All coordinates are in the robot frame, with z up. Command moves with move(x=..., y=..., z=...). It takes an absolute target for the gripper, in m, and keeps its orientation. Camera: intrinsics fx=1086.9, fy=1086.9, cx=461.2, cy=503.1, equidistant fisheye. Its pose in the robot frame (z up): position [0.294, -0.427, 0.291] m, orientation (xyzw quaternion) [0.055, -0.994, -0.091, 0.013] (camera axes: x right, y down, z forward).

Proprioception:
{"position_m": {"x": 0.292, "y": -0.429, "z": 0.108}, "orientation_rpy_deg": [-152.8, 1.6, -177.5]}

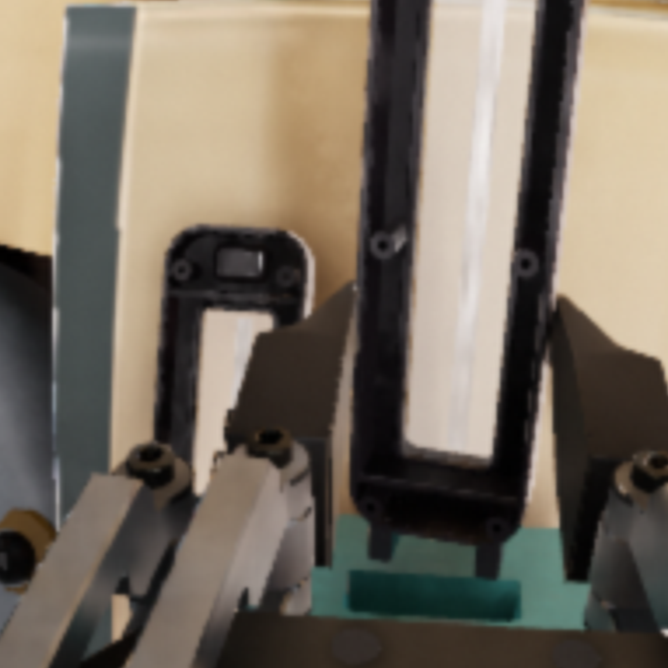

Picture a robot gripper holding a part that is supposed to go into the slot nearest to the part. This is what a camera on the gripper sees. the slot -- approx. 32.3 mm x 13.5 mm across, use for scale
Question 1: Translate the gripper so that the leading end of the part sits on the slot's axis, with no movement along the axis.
move(x=0.292, y=-0.427, z=0.113)
